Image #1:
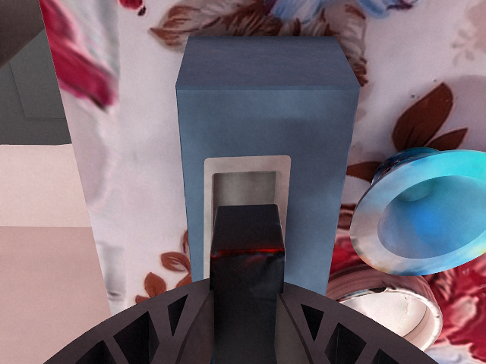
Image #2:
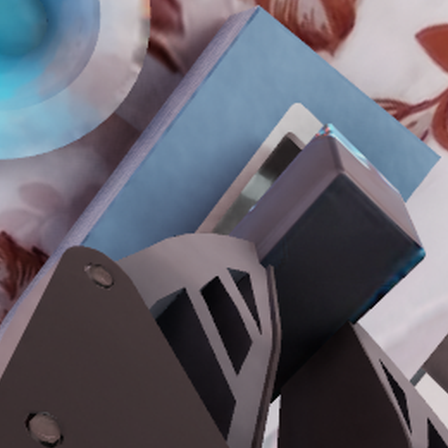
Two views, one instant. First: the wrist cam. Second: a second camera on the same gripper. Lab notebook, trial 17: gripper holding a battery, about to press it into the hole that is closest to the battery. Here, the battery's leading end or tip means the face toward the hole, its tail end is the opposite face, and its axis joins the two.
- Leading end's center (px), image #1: (243, 271)
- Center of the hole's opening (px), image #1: (242, 233)
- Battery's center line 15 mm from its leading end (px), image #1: (243, 302)
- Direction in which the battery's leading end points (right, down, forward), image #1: [0.00, -0.35, 0.93]
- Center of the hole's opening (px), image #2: (257, 261)
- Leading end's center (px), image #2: (285, 244)
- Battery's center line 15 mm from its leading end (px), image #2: (289, 282)
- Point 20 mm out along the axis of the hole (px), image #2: (277, 287)
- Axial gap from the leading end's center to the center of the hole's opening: 9 mm
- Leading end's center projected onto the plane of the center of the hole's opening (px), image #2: (276, 234)
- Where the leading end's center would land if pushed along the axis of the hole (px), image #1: (243, 248)
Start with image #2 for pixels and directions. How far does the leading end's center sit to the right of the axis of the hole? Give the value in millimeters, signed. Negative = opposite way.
4
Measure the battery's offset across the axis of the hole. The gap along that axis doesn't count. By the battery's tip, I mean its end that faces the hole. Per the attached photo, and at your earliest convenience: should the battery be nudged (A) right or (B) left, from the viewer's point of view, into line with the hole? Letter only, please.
B
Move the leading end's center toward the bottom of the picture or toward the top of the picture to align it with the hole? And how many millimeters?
5 mm down
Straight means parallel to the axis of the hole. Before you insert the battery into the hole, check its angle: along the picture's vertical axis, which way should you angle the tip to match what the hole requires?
Down
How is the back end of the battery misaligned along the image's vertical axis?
Tilted down
